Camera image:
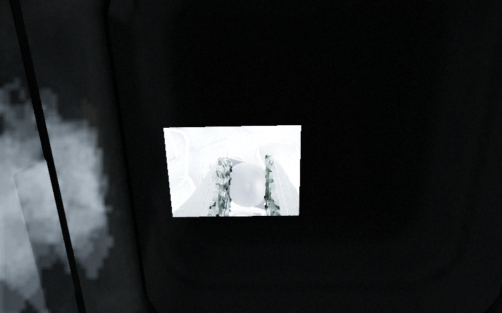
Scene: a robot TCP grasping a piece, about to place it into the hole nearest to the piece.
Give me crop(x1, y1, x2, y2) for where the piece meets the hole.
crop(150, 70, 330, 250)
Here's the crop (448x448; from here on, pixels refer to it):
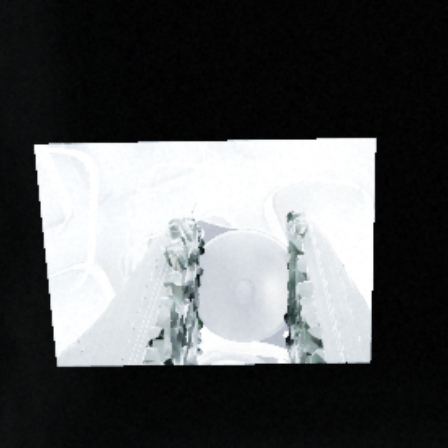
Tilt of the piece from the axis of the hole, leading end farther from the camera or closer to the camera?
farther
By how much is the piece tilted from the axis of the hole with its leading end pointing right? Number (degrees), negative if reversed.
-2
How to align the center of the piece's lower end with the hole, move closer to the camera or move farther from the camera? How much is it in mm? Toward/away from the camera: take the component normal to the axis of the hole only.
closer, 4.3 mm
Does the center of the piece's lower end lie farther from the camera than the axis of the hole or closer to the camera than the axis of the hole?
farther
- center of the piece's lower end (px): (244, 282)
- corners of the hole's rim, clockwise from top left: (135, 160), (379, 187), (360, 333), (126, 305)
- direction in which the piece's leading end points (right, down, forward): [0.00, -0.09, 1.00]
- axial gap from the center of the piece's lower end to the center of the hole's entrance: 5.7 mm
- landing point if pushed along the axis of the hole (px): (247, 272)
